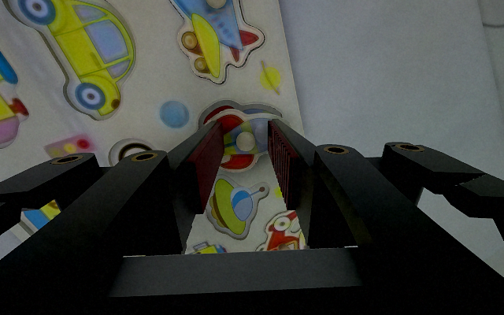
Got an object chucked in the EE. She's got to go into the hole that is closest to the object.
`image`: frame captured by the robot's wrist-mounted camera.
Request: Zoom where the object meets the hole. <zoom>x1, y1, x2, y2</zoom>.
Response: <zoom>170, 50, 330, 210</zoom>
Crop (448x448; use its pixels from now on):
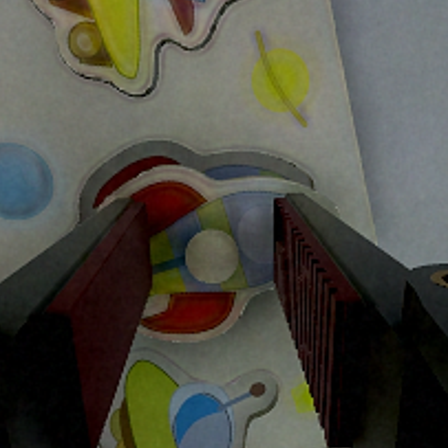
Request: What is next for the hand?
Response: Tilt the object's rear end 9° right, pivoting on its leading end. Move the object 3 mm left and 5 mm up in the image. Then push it straight in.
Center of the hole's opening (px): [186, 227]
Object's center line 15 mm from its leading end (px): [199, 266]
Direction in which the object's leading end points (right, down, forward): [-0.03, -0.34, 0.94]
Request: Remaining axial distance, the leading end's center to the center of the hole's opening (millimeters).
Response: Hard to tell from nearly end-on: roughly 0 to 14 mm. A look from the side would settle it.
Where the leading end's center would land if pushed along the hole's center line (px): [198, 245]
